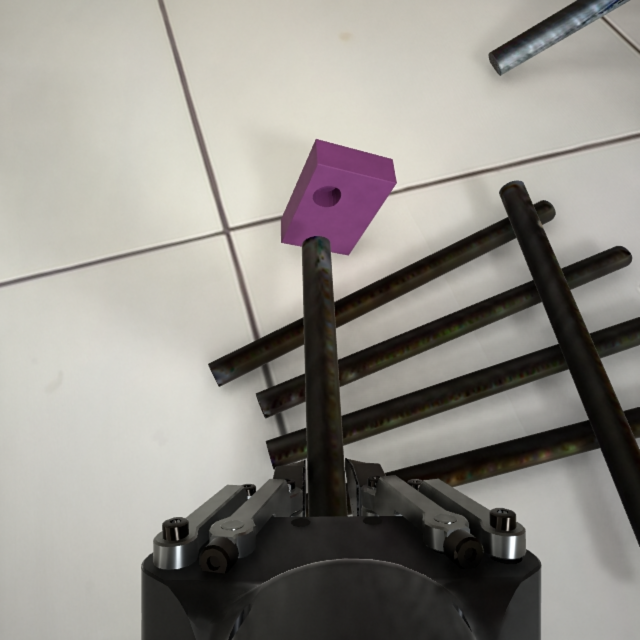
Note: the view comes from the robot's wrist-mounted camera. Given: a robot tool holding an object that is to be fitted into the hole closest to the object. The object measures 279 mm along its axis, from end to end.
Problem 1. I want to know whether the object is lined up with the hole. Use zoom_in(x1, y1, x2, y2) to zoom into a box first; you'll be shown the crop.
zoom_in(180, 130, 410, 360)
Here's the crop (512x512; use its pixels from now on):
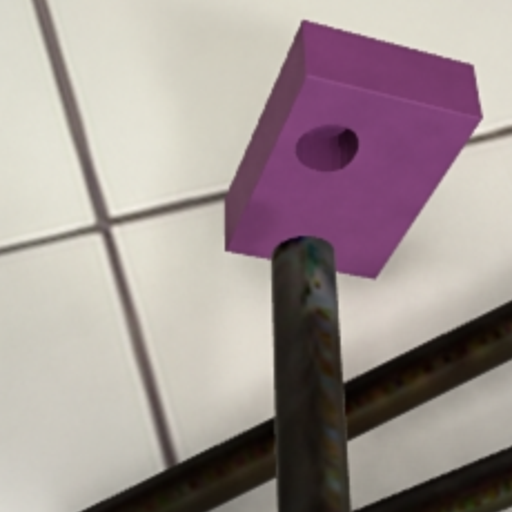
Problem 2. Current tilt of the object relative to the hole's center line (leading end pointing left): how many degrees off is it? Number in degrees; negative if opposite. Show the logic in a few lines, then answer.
Leading end at [304, 257]
50 mm back along its center line: [310, 408]
If it were straight, that would be at [313, 413]
The difference has a component of 2.0 px left
At about 3.96 px/mm, that's 2.0 / 3.96 = 0.5 mm
Its rear end leans asin(0.5 / 50) = 1° that way, so its leading end points right
Final answer: -1
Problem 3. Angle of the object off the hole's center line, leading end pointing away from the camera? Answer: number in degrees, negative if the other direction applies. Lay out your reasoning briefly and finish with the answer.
Leading end at [304, 257]
50 mm back along its center line: [310, 408]
If it were straight, that would be at [313, 413]
The difference has a component of 5.8 px toward the camera
At about 2.01 px/mm, that's 5.8 / 2.01 = 2.9 mm
Its rear end leans asin(2.9 / 50) = 3° that way, so its leading end points away from the camera
Final answer: 3
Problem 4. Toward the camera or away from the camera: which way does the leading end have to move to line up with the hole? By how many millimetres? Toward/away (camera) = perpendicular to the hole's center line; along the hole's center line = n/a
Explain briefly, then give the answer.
Leading end at [304, 257], hole at [328, 148]
Gap along the axis ≈ 35.4 mm
Pushed straight in, it lands at [298, 162]
Its miss has a component of 11.1 px away from the camera
Scale that way ≈ 2.44 px/mm
Offset = 11.1 / 2.44 = 4.5 mm
Final answer: Toward, 4.5 mm
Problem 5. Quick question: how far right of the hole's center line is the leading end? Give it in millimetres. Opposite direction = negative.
-9.0
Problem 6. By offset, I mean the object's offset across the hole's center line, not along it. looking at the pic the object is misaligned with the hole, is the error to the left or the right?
to the left
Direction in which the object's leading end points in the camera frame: [-0.04, -0.84, 0.55]
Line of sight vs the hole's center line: 46°
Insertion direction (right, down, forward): [-0.05, -0.87, 0.50]
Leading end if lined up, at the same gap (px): [336, 245]
